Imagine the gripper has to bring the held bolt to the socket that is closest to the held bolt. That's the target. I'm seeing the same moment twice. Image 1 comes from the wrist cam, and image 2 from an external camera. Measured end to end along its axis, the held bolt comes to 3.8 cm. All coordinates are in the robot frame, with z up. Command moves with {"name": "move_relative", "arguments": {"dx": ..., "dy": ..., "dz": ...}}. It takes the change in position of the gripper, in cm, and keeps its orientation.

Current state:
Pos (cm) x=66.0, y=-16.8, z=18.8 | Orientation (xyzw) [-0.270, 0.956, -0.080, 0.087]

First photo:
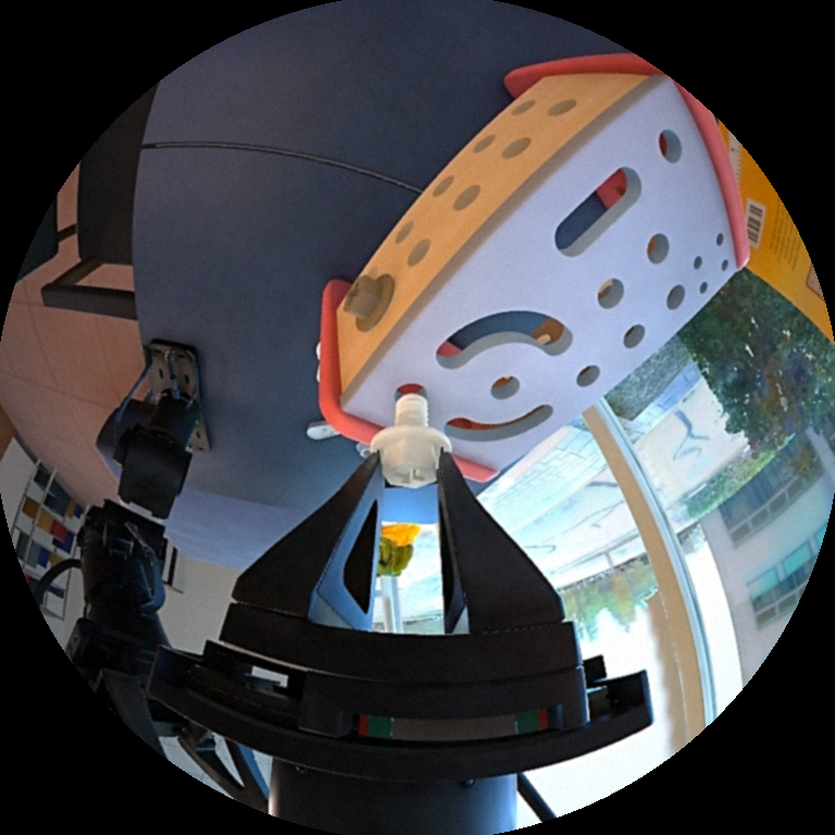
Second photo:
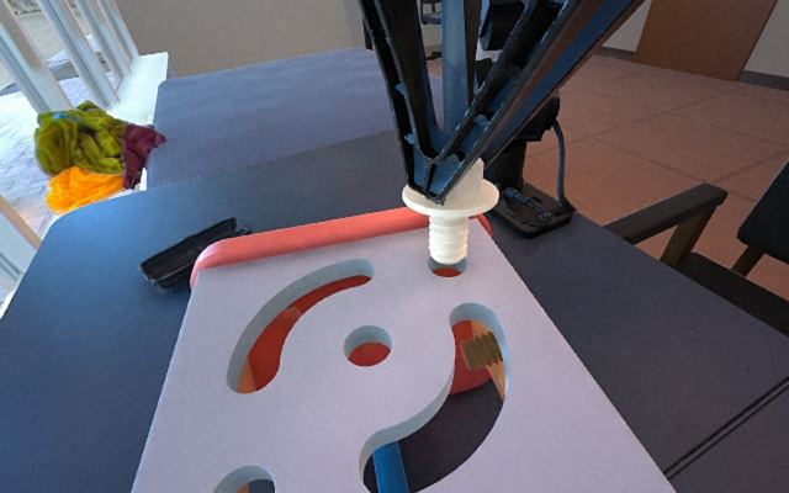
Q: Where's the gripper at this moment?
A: x=66.0, y=-16.8, z=18.8
